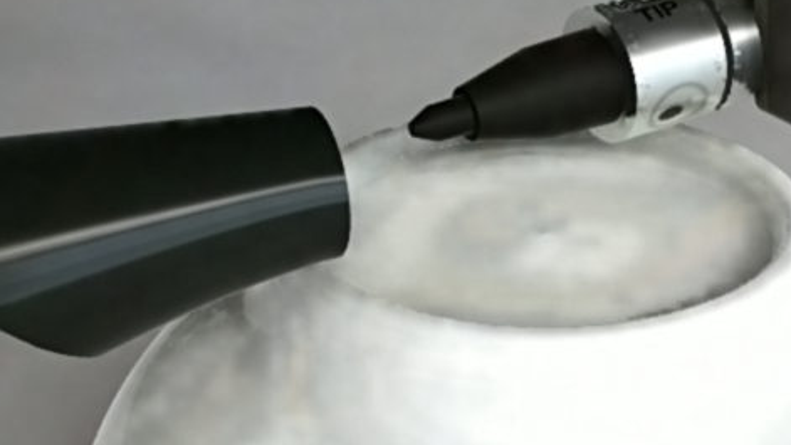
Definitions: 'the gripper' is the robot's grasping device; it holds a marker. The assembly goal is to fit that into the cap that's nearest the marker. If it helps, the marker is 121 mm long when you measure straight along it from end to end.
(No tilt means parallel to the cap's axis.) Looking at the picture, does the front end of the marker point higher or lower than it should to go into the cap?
lower

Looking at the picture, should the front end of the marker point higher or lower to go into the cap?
higher

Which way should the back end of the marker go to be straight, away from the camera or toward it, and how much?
Toward the camera, 3 degrees.

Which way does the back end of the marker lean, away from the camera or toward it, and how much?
Away from the camera, 3 degrees.

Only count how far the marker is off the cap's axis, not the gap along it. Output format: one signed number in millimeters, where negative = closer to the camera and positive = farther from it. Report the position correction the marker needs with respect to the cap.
-1.6
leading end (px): [408, 130]
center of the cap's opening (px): [323, 182]
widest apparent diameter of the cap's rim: 134 px
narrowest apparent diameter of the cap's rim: 39 px
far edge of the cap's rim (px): [304, 184]
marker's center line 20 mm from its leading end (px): [569, 84]
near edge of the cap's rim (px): [343, 179]
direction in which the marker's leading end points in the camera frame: [-0.83, 0.30, -0.48]
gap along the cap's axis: 10.6 mm
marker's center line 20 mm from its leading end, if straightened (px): [577, 102]
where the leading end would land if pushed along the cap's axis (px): [311, 146]
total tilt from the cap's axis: 7 deg
